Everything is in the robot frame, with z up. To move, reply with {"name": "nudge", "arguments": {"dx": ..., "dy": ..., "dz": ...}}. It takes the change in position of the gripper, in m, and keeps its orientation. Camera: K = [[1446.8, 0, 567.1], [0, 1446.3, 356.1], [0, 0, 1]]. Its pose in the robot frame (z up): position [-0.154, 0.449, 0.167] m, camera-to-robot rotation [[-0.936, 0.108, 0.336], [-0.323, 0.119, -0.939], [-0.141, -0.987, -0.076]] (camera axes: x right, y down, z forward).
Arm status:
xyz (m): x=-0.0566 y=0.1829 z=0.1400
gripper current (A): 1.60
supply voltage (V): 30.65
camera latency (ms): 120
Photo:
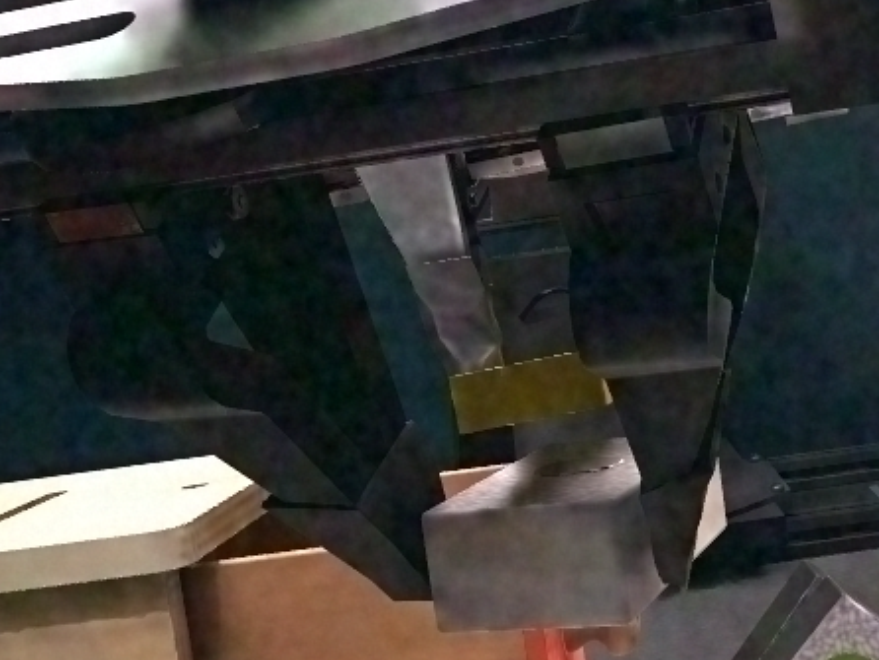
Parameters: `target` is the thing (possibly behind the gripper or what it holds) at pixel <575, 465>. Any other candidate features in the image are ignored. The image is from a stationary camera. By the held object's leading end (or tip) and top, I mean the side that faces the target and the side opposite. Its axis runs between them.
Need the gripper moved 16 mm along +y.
{"name": "nudge", "arguments": {"dx": 0.0000, "dy": 0.0160, "dz": 0.0000}}
